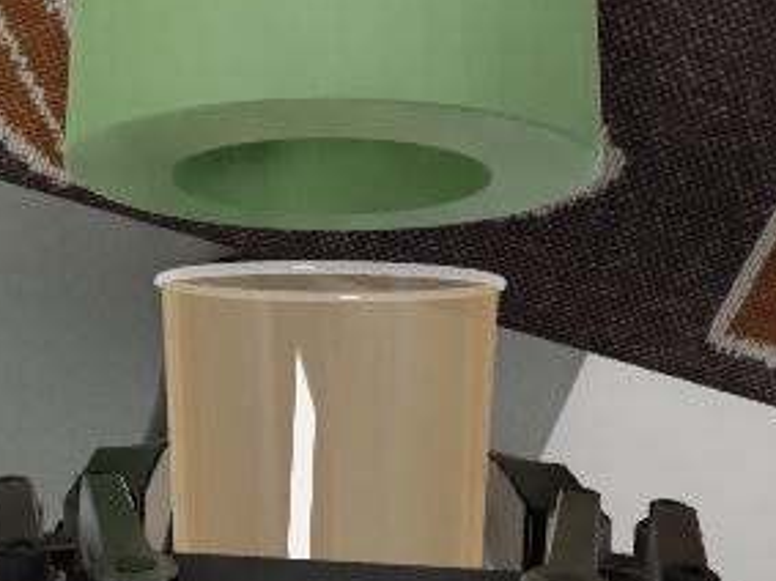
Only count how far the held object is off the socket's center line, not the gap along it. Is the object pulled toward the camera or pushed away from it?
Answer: pulled
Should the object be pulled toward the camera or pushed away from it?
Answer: pushed
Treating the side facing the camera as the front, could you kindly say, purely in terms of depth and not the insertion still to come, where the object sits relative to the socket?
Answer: In front of it
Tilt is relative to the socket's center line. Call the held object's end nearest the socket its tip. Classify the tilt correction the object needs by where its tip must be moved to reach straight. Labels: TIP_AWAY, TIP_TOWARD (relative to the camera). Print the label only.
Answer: TIP_AWAY
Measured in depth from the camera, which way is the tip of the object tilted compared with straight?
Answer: Toward the camera
